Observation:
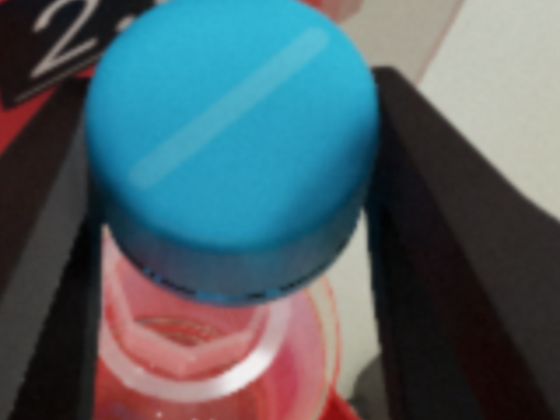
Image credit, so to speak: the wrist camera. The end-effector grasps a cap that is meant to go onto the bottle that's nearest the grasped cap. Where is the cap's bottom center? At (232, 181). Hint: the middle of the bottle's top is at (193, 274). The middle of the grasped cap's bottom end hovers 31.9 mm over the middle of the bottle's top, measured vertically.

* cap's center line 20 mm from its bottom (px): (232, 108)
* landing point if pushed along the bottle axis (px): (213, 254)
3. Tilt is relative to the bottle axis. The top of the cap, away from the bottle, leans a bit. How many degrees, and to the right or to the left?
4.6° to the left
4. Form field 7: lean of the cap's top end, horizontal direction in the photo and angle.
Left, 4.6°
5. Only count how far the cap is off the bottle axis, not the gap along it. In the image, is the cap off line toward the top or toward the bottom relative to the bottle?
Toward the top
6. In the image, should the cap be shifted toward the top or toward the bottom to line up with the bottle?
Toward the bottom
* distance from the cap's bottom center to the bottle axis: 4.0 mm
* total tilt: 5.0 degrees
